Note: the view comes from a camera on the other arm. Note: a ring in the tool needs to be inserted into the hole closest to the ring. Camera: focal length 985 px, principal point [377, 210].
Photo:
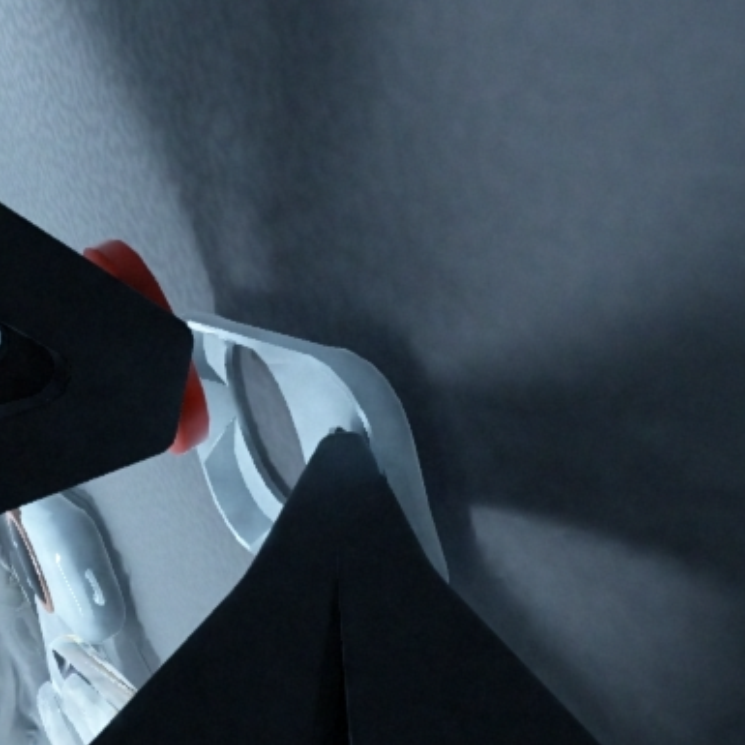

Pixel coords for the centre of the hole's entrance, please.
[279, 466]
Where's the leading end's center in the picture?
[158, 340]
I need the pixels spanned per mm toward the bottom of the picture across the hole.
8.2
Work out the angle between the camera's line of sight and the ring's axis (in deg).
75 degrees
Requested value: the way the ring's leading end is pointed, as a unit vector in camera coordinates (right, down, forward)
[0.78, -0.38, 0.50]
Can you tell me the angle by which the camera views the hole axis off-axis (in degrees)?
69 degrees
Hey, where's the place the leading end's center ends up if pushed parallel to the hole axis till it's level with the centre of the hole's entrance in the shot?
[200, 322]
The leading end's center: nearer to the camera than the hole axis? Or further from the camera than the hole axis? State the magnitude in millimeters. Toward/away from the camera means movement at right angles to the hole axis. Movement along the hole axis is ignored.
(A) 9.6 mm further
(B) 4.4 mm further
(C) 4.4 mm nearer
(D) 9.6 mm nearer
B
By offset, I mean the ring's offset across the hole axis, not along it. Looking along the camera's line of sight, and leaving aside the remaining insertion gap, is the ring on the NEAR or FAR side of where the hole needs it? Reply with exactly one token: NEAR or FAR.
FAR
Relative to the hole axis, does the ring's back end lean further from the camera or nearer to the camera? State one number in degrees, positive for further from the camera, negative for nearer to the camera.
2
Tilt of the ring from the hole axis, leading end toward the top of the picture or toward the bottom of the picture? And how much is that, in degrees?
Up, 3 degrees
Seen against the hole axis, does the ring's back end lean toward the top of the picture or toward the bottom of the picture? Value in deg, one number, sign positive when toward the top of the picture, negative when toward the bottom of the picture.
-3
